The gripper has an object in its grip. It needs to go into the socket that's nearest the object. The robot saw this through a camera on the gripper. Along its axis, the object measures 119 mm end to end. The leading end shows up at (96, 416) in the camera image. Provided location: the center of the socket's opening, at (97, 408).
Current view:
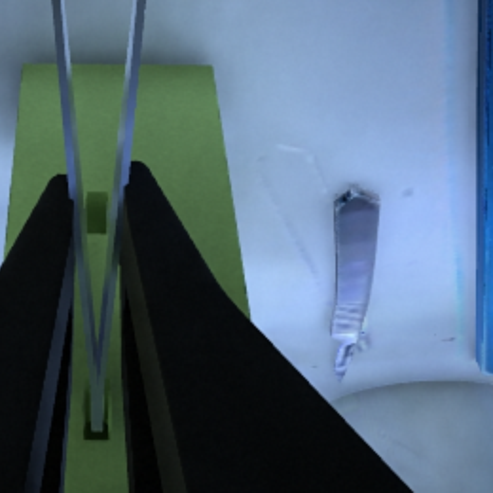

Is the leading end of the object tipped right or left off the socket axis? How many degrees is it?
right, 0.6°
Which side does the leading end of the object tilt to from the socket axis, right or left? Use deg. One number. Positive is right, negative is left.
0.6
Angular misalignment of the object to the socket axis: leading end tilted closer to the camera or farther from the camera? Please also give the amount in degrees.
closer, 4.8°
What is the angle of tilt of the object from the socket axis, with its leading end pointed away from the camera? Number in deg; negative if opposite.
-4.8
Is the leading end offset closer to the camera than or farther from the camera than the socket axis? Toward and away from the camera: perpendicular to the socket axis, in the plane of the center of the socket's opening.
closer
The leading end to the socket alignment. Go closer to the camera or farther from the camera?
farther
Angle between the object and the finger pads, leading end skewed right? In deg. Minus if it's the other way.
0.7
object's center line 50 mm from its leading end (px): (97, 252)
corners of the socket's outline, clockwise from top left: (82, 378), (111, 378), (112, 440), (81, 439)
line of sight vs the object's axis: 23.0°
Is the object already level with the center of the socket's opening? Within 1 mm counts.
yes
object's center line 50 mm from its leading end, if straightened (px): (99, 281)
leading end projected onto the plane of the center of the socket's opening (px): (96, 418)
